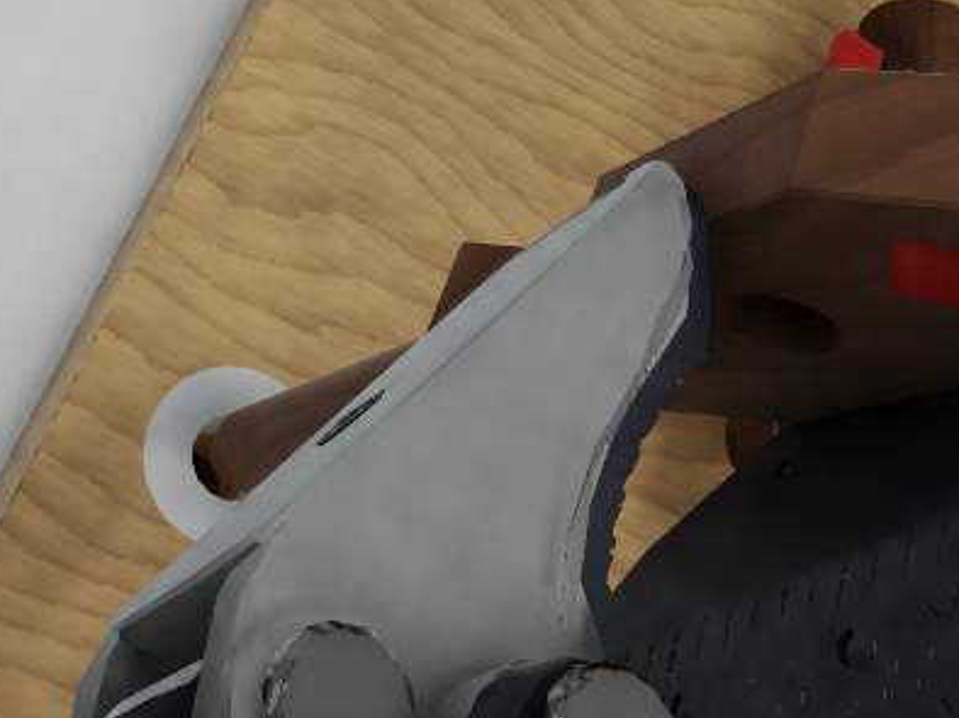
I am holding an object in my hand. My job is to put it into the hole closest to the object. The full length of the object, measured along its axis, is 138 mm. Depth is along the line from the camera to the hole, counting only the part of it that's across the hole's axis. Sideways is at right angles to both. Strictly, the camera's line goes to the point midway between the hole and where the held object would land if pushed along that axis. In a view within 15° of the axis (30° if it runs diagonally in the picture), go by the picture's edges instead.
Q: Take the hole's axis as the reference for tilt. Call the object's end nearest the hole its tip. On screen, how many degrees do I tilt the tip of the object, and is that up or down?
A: 5°, down
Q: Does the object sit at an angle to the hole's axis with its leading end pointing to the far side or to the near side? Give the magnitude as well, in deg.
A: Near side, 1°
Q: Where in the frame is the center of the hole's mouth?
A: (234, 457)
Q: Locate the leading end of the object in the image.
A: (242, 453)
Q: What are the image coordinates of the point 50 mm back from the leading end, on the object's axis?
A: (425, 392)
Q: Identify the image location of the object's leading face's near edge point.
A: (211, 471)
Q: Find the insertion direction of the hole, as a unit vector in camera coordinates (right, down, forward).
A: [-0.47, 0.33, 0.82]
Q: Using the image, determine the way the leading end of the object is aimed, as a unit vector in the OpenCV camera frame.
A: [-0.52, 0.27, 0.81]
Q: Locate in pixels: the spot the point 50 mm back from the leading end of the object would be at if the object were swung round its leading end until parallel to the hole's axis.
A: (401, 362)
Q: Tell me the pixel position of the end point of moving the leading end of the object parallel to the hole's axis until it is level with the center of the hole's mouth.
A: (237, 456)
